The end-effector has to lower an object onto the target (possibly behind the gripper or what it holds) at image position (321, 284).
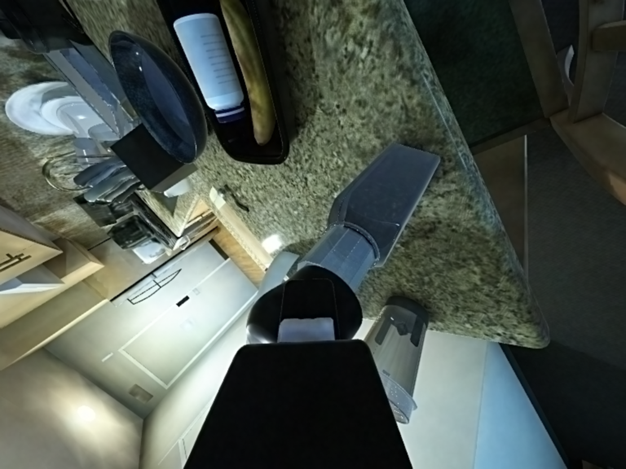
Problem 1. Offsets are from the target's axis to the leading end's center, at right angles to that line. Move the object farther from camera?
Yes
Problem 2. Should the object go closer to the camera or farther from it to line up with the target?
Farther
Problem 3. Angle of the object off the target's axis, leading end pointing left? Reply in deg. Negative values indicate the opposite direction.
-6
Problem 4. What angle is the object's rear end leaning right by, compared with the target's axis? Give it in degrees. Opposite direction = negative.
-6
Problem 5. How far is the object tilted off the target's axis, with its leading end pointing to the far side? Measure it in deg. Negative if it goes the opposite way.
+13
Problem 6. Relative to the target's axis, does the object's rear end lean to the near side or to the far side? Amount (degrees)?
13 degrees to the near side
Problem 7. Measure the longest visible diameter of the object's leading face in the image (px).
84
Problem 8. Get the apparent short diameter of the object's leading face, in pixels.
48
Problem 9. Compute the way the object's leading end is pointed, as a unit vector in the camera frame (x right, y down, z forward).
[0.60, -0.39, 0.70]
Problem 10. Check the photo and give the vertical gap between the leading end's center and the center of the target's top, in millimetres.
10.6
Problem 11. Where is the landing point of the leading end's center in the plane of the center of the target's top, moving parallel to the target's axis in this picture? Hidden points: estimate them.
[334, 287]
